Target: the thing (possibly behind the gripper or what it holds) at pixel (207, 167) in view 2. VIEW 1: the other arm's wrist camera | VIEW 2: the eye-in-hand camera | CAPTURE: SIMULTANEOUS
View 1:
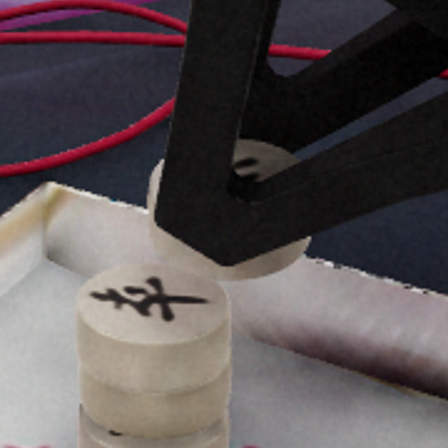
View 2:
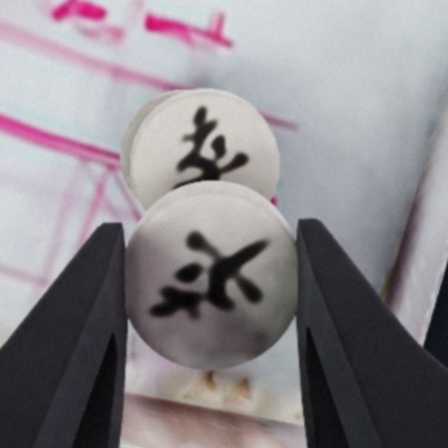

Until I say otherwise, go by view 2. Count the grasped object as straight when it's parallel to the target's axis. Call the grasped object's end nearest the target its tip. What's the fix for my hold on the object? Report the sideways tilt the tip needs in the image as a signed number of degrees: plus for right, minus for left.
-7°

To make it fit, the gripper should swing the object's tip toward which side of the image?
Left

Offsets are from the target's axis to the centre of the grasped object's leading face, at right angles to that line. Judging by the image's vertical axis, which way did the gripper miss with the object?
Down

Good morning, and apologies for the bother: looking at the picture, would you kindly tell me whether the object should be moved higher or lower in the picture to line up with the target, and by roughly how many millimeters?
Higher, by 13 mm

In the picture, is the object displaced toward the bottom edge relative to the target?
Yes

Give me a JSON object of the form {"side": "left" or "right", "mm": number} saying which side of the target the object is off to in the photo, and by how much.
{"side": "left", "mm": 1}
